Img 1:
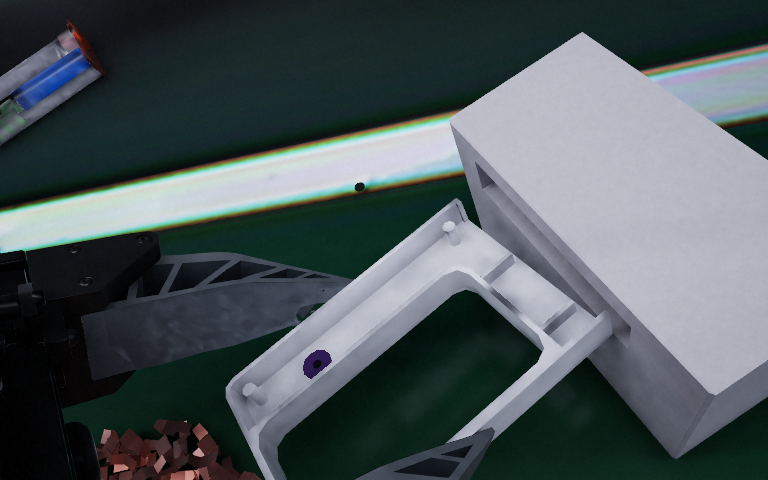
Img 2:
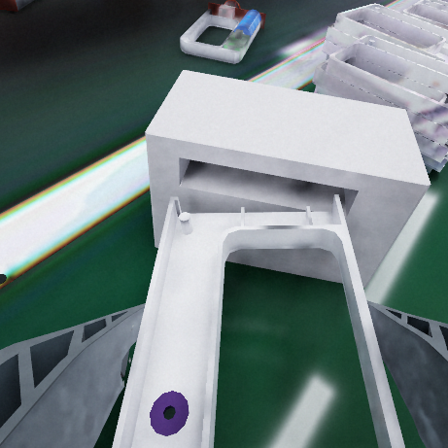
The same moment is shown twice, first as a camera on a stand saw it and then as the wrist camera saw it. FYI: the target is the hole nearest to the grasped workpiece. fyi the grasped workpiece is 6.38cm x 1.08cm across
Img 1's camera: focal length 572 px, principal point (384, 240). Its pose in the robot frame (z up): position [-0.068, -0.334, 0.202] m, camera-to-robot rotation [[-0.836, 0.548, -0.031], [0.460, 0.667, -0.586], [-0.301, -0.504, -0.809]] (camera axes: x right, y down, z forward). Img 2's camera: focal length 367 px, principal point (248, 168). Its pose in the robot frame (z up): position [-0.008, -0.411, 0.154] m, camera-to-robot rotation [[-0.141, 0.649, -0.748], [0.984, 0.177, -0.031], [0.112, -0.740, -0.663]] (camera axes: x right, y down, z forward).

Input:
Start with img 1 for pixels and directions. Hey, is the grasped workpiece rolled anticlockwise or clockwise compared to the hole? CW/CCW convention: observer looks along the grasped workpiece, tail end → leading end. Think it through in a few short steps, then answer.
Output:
Across its leading end, its midline runs from (460, 208) to (611, 323)
Matched to the hole, that would run from (457, 199) to (611, 331)
So it's rolled about 8° anticlockwise
Final answer: anticlockwise
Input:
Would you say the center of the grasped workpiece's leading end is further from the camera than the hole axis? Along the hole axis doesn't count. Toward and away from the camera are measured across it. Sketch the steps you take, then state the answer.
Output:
Img 1: leading end at (526, 258), hole at (545, 247)
Img 2: leading end at (254, 205), hole at (265, 188)
Let g be the gap along the axis, d the offset away from img 1's camera, and s the offset downward in img 1
s ≈ -0.3 mm
In img 1 it looks 6.4 mm out along the axis: 0.97 g + 0.25 d = 6.4
In img 2 it looks -3.1 mm across the axis (right is positive): -0.48 d + 0.88 s = -3.1
Solving: g = 5.1 mm, d = 5.9 mm
Final answer: yes
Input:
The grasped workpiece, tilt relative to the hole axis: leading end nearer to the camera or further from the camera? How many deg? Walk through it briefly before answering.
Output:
If it were straight, the grasped workpiece would be seen about 78° from end-on
It's seen about 73° from end-on
Its tail end leans 78 - 73 = 5° nearer to the camera, so its leading end points further from the camera
Final answer: 5° further
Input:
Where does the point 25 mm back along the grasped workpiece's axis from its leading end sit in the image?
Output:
(463, 311)
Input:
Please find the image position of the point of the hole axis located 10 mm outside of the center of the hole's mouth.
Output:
(516, 266)
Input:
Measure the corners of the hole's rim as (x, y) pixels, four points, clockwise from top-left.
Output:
(474, 160), (631, 327), (628, 349), (482, 189)
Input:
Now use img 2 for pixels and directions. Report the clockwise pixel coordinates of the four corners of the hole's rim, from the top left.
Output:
(179, 157), (358, 190), (346, 217), (179, 186)
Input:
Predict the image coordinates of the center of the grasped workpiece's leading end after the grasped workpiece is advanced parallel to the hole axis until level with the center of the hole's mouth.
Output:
(256, 196)
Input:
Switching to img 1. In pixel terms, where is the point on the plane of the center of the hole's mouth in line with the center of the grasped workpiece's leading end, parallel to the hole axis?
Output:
(540, 249)
